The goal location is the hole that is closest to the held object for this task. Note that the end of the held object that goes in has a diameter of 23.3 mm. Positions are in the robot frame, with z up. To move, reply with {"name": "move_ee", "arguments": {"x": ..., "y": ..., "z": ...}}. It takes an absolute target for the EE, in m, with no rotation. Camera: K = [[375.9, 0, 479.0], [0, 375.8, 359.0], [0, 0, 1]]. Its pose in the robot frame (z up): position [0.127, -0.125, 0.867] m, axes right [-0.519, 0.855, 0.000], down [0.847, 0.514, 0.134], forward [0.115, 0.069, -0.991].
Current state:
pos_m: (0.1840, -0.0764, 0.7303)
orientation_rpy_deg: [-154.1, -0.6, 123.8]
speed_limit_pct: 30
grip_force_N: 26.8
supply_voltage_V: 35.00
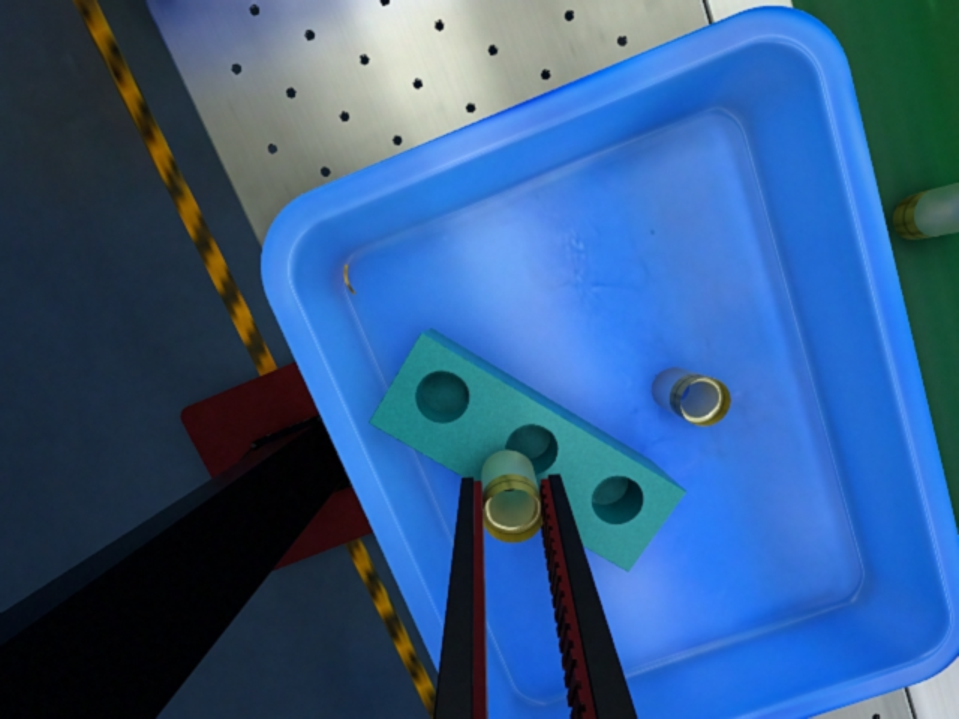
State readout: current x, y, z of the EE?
(0.1840, -0.0764, 0.7303)

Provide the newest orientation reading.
[-154.1, -0.6, 123.8]

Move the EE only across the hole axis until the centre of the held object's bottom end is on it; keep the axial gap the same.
{"name": "move_ee", "arguments": {"x": 0.1699, "y": -0.0722, "z": 0.7303}}

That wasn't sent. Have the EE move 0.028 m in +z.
{"name": "move_ee", "arguments": {"x": 0.1840, "y": -0.0764, "z": 0.7583}}
